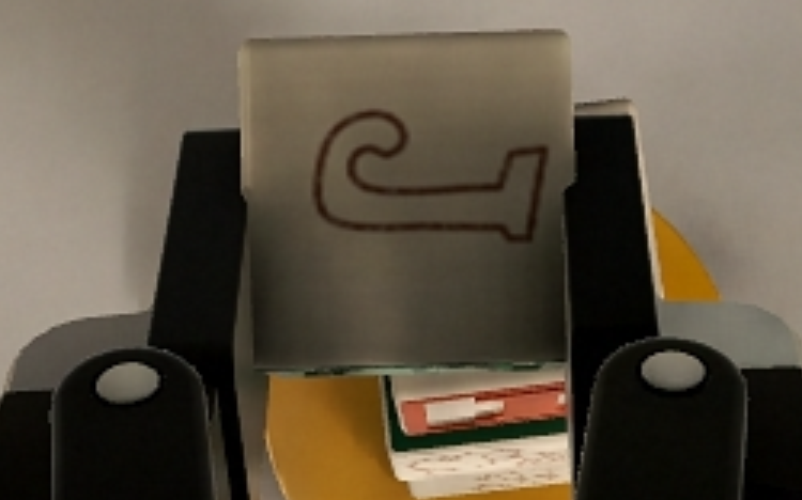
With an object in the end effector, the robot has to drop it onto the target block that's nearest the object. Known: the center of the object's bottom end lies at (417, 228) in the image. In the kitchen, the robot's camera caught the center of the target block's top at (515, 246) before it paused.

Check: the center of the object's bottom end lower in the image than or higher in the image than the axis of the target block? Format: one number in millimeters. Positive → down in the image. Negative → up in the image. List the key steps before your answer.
Lower end at (417, 228), target block at (515, 246)
Gap along the axis ≈ 8.0 mm
Pushed straight on, it lands at (419, 244)
Its miss has a component of 2.7 px up in the image
Scale that way ≈ 9.11 px/mm
Offset = 2.7 / 9.11 = 0.3 mm
Answer: -0.3
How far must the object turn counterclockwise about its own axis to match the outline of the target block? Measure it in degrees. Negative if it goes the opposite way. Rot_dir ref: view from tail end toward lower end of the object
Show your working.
Across its lower end, its midline runs from (272, 232) to (563, 223)
Matched to the target block, that would run from (273, 246) to (562, 209)
So it's rolled about 6° clockwise
Answer: 6
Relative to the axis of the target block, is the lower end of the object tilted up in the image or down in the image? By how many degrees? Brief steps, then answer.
Lower end at (417, 228)
30 mm back along its center line: (408, 198)
If it were straight, that would be at (409, 157)
The difference has a component of 40.5 px down in the image
At about 10.8 px/mm, that's 40.5 / 10.8 = 3.7 mm
Its tail end leans asin(3.7 / 30) = 7° that way, so its lower end points up in the image
Answer: up, 7 deg
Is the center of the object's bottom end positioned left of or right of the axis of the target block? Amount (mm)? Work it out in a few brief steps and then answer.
Lower end at (417, 228), target block at (515, 246)
Gap along the axis ≈ 8.0 mm
Pushed straight on, it lands at (419, 244)
Its miss has a component of 96.2 px left
Scale that way ≈ 9.32 px/mm
Offset = 96.2 / 9.32 = 10.3 mm
Answer: left, 10.3 mm
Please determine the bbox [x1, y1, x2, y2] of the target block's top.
[359, 92, 676, 404]
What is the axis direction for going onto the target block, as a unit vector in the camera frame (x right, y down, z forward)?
[0.01, 0.20, 0.98]
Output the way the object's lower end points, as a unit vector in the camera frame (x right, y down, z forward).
[0.01, 0.07, 1.00]
